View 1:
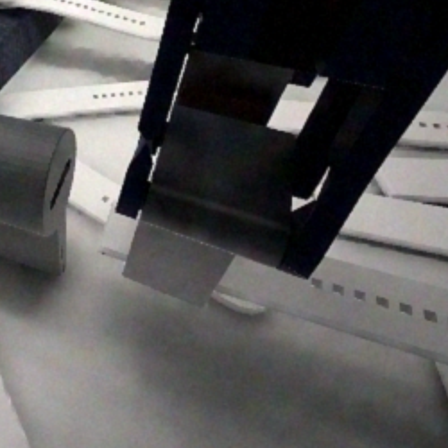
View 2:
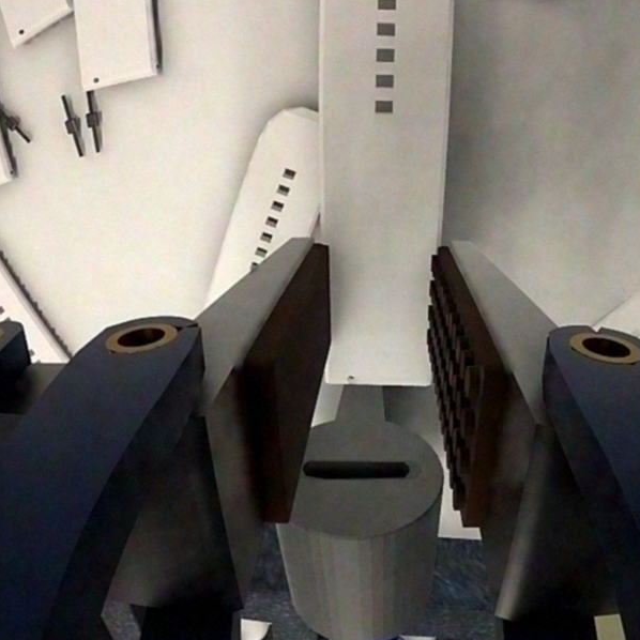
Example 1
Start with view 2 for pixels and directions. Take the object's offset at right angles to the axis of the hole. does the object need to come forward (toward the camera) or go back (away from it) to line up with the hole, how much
forward, 9.6 mm

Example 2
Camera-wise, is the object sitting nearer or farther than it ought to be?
farther

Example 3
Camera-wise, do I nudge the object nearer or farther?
nearer

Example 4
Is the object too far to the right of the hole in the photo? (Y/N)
Y

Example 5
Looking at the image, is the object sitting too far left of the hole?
No

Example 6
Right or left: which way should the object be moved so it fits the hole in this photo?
left
